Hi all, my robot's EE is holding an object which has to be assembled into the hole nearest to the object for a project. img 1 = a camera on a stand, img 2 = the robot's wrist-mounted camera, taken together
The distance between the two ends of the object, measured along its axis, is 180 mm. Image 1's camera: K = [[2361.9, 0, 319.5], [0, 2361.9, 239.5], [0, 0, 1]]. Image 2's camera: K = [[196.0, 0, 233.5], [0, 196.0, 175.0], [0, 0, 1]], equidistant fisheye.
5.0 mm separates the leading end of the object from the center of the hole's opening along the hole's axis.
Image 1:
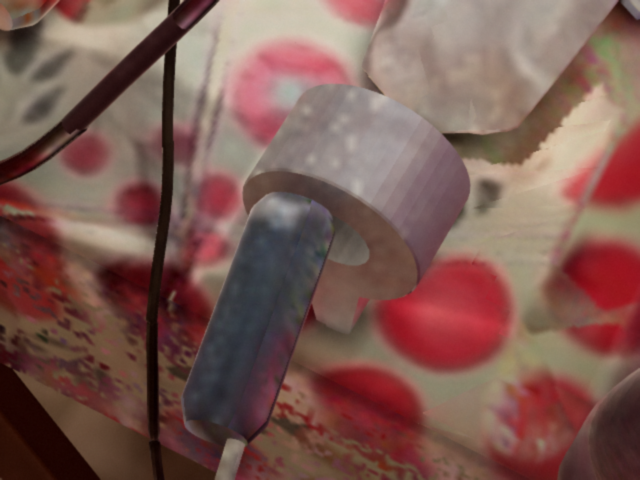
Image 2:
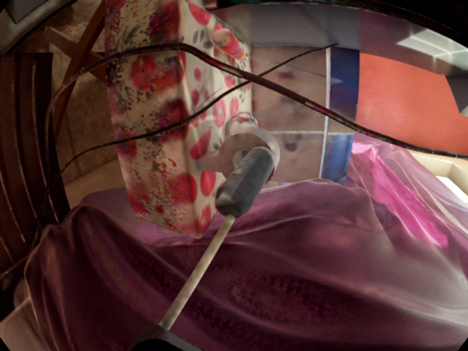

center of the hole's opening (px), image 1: (329, 236)
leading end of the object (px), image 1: (299, 206)
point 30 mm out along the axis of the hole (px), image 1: (274, 327)
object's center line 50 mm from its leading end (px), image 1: (238, 385)
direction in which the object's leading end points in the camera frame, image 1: [0.29, -0.88, 0.38]
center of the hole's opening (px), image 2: (245, 162)
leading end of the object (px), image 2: (263, 156)
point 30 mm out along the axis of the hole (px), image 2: (233, 175)
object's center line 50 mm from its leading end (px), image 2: (238, 195)
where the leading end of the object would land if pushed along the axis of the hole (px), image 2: (264, 154)
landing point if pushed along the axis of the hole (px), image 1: (308, 191)

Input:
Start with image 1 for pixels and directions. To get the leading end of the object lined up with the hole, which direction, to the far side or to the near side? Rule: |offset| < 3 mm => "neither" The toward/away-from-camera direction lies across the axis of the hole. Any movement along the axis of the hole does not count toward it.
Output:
far side

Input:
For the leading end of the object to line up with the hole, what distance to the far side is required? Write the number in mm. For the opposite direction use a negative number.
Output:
+15.4

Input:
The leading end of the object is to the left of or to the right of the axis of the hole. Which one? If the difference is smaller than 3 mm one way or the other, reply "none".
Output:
left

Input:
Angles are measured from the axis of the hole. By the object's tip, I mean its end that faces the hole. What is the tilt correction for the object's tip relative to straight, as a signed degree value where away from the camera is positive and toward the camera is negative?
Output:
+4°

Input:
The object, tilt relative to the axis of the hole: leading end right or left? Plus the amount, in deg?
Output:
left, 12 degrees

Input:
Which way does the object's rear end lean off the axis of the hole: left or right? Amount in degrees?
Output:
right, 12 degrees

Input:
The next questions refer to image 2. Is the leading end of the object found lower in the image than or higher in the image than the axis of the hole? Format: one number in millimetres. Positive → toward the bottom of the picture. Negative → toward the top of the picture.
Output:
-8.7

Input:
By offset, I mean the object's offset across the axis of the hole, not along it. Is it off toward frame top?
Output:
Yes
